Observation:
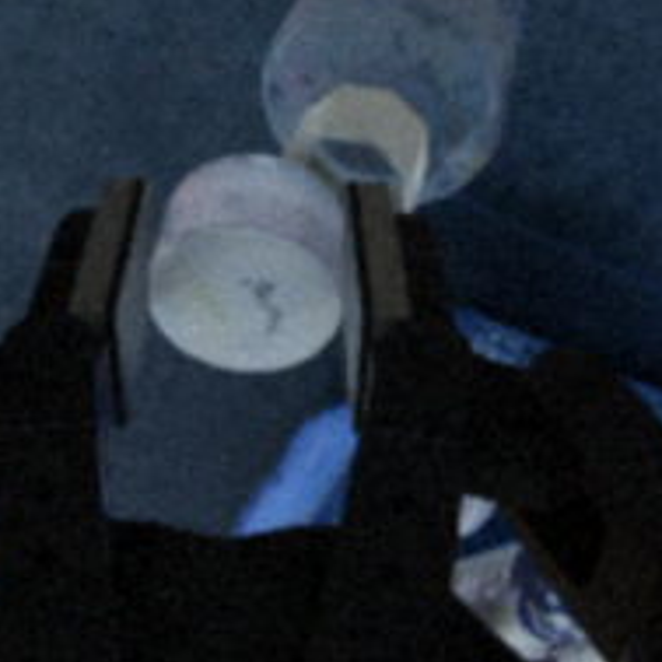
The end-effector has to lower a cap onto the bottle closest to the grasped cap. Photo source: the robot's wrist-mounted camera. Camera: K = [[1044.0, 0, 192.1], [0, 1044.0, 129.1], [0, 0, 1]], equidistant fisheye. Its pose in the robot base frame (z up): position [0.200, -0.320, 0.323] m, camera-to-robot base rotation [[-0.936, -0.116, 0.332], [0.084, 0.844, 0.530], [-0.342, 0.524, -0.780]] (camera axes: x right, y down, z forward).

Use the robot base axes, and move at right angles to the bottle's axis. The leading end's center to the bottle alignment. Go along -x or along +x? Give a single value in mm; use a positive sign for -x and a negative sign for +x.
12
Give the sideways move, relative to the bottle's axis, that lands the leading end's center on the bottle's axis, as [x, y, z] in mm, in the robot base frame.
[-12.3, 2.0, 0.0]
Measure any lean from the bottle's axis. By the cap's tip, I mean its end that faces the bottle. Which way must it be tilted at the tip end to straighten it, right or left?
right
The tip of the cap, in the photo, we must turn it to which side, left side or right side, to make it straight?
right
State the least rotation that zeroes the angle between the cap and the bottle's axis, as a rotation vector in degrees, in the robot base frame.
[-1, 11, 0]
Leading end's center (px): [256, 227]
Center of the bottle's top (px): [344, 190]
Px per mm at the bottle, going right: 5.2
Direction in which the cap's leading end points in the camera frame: [0.15, -0.52, 0.84]
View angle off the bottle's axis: 38°
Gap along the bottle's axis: 17 mm
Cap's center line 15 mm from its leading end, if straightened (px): [230, 279]
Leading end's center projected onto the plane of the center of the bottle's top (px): [282, 174]
